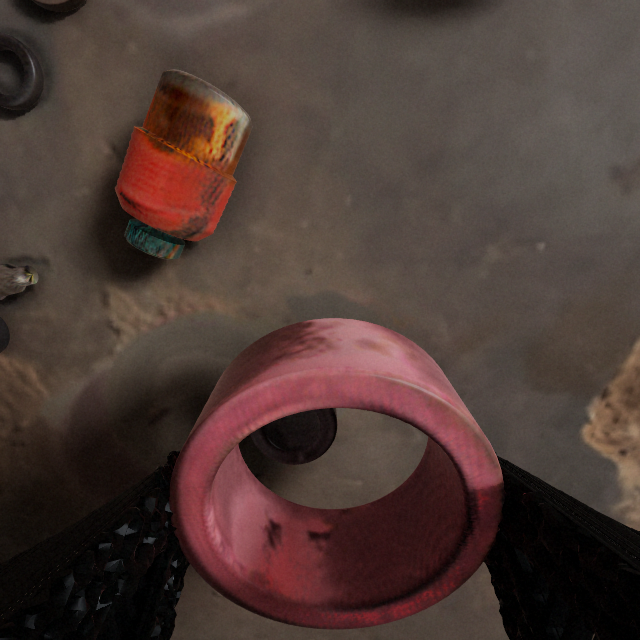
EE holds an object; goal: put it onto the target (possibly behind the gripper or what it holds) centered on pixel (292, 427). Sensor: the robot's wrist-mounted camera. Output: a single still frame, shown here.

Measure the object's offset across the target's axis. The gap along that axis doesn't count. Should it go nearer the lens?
No

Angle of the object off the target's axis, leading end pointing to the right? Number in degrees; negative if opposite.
0

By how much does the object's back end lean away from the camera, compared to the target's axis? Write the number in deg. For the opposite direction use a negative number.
5

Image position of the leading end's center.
[332, 434]

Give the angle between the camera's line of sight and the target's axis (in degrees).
31°

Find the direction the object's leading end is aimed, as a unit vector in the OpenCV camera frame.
[0.00, -0.33, 0.94]

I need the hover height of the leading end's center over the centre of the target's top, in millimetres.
9.4 mm

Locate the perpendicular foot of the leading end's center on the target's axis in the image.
[290, 444]

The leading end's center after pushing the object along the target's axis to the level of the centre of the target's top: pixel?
[331, 417]
